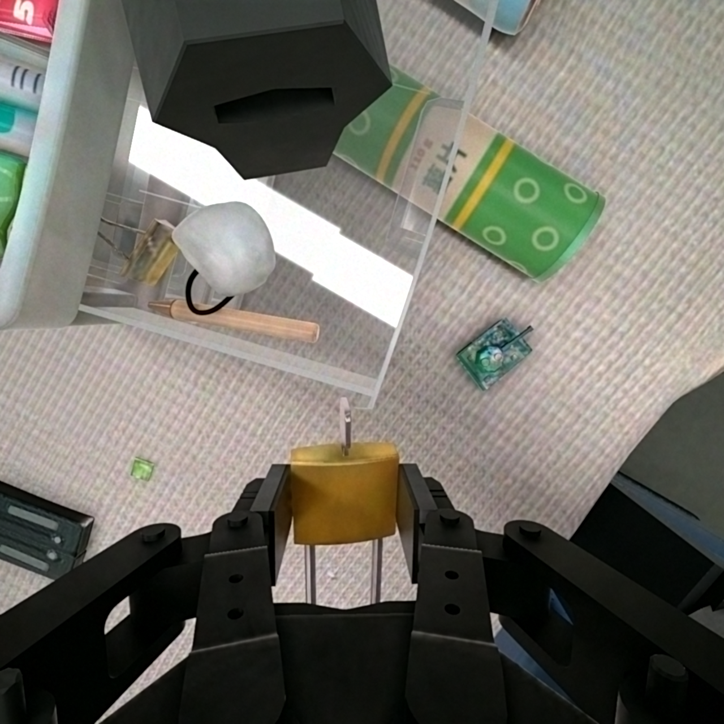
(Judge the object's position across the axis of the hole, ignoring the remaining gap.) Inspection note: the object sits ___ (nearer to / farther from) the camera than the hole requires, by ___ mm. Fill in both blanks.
Nearer to, 10.9 mm
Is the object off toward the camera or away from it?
toward
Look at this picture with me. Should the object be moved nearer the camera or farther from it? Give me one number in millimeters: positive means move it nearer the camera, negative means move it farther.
-10.9 mm
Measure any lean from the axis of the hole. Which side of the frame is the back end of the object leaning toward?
Left
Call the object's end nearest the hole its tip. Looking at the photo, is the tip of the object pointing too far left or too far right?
It's pointing too far right.
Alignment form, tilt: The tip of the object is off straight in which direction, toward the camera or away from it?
The tip is off straight by 14° toward the camera.
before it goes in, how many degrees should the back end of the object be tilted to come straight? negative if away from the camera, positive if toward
+14°
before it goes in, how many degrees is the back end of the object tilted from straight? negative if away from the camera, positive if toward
-14°
